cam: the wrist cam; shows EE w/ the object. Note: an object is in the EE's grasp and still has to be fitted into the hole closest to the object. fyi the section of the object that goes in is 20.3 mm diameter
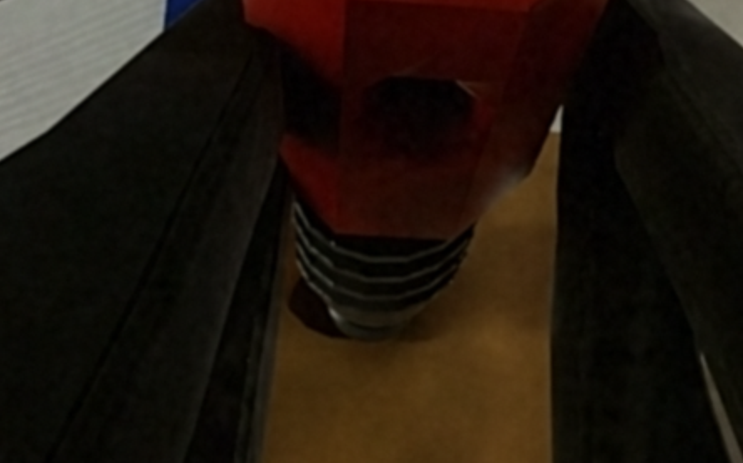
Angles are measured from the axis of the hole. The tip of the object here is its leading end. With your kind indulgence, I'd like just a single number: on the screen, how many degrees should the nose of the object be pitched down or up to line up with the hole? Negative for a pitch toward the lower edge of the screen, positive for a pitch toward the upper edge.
+8°
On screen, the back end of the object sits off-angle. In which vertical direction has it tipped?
Up
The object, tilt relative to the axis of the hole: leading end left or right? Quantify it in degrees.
1° left
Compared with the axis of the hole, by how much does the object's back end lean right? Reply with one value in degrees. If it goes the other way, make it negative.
1
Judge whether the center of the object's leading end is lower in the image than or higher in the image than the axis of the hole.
lower
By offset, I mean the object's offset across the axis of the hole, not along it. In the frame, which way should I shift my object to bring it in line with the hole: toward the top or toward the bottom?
top
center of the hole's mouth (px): [349, 264]
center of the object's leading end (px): [370, 302]
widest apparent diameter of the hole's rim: 147 px
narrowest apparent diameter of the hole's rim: 142 px
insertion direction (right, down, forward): [-0.08, 0.42, 0.91]
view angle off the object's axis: 21°
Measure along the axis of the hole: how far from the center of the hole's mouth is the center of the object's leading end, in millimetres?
Unclear from nearly end-on: probably 0 to 6 mm. A look from the side would settle it.
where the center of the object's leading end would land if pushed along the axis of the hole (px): [370, 304]
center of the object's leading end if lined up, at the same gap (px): [349, 262]
